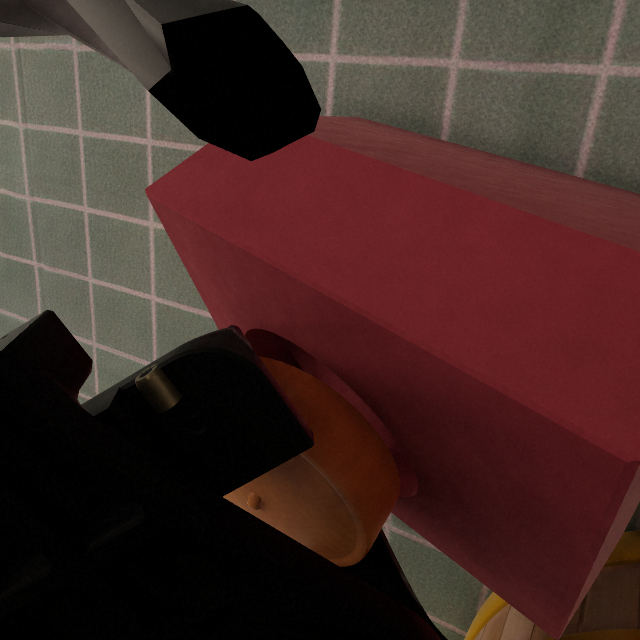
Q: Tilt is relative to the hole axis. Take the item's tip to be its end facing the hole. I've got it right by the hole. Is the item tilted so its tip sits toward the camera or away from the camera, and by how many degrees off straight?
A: Tip away from the camera, 16°

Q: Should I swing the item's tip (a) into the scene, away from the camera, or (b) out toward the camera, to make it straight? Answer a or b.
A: b

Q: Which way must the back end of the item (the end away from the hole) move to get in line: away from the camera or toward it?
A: Away from the camera

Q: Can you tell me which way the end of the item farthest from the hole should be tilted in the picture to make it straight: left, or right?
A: Left

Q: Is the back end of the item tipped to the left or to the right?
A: right

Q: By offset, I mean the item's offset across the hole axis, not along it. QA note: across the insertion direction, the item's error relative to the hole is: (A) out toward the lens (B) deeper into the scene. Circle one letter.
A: A

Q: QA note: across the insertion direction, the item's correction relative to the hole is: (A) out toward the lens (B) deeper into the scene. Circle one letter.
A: B
